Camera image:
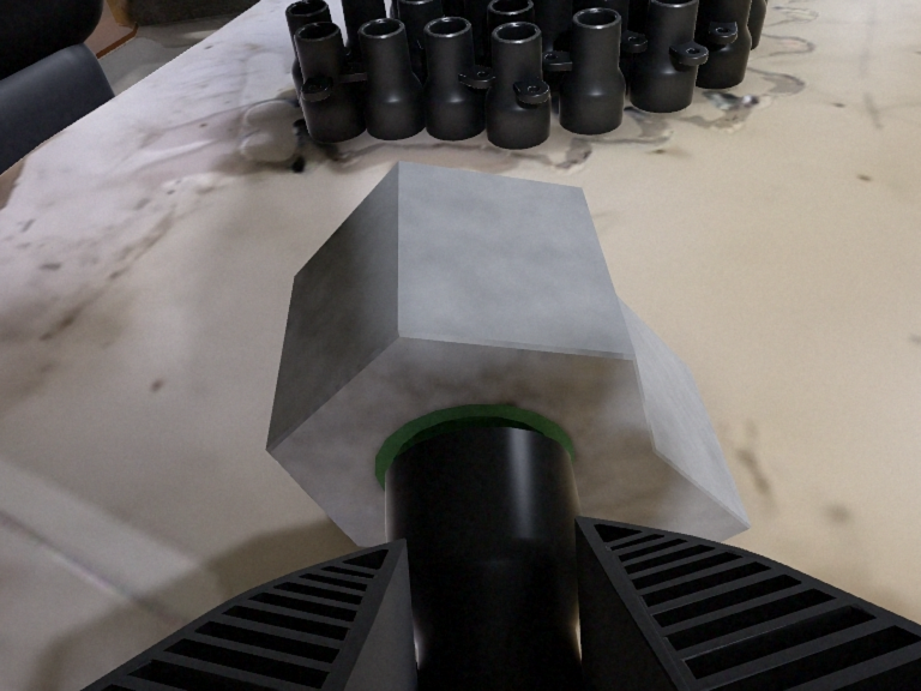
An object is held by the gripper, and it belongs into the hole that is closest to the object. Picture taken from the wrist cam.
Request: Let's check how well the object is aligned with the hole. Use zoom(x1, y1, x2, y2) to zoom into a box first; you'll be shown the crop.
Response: zoom(160, 151, 700, 691)
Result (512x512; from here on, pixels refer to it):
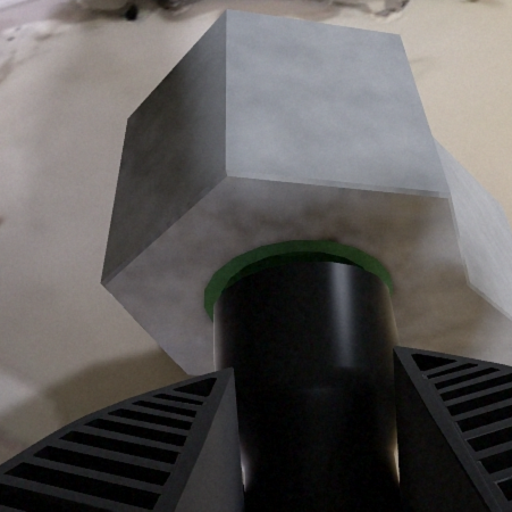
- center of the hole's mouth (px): [298, 299]
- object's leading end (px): [302, 308]
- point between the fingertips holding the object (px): [320, 469]
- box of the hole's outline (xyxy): [221, 251, 374, 339]
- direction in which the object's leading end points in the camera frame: [-0.08, -0.78, 0.62]
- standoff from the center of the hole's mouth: 10 mm
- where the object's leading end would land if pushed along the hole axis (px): [297, 253]
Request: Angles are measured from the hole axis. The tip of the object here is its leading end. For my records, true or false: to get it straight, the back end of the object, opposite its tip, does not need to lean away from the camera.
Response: True
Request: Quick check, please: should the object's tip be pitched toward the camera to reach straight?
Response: No
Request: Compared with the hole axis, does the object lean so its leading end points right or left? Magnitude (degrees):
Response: left, 1°
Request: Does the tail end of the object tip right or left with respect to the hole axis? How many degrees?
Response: right, 1°
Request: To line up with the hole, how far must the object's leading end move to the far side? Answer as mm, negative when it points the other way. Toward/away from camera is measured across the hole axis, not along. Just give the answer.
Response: 13
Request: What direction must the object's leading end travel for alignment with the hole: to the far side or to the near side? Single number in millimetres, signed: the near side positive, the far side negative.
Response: -13
